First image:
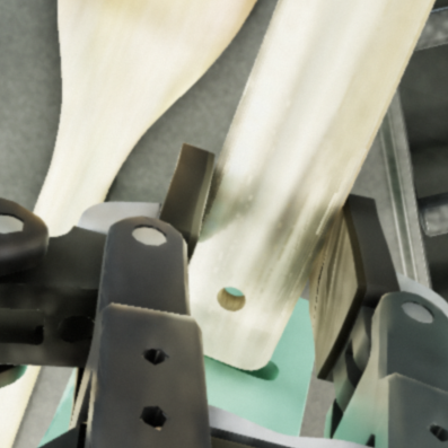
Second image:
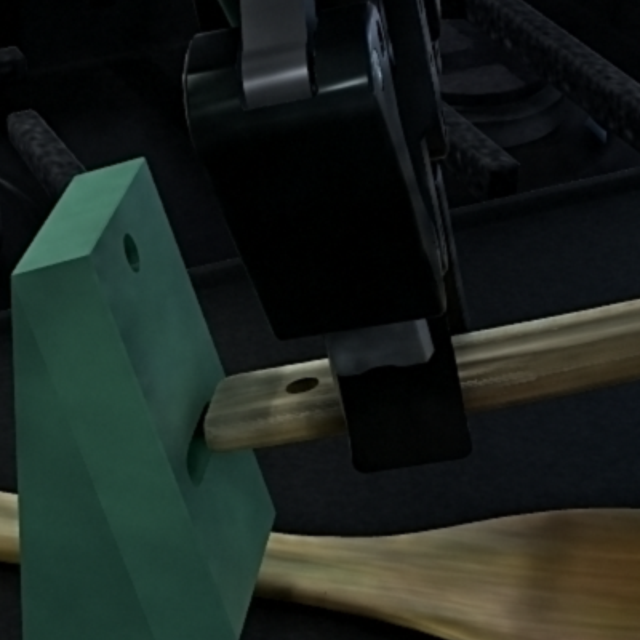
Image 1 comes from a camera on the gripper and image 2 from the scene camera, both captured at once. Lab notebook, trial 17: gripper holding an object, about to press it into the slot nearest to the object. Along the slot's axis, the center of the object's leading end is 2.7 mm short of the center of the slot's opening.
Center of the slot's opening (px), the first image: (224, 352)
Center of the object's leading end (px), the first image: (210, 348)
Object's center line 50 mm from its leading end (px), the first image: (282, 174)
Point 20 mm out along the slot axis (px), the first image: (251, 293)
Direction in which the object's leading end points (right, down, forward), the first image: [-0.30, 0.77, 0.56]
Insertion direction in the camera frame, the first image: [-0.30, 0.76, 0.58]
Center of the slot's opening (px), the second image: (203, 442)
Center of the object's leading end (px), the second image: (214, 415)
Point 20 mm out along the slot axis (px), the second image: (305, 418)
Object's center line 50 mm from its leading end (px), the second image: (476, 356)
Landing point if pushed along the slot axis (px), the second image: (200, 419)
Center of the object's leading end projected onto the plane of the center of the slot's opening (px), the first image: (207, 356)
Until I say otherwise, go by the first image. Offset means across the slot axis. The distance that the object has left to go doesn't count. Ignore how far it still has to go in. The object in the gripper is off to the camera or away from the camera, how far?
To the camera, 3 mm.
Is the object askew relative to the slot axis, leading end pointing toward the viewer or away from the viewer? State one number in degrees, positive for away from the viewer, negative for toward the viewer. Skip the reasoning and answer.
-1
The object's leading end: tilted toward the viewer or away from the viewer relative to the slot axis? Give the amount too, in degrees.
Toward, 1 deg
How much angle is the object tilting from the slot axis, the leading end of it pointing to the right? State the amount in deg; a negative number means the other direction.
+1
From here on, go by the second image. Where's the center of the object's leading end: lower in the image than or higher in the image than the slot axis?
Higher
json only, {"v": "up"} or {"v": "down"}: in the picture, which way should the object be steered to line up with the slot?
{"v": "down"}
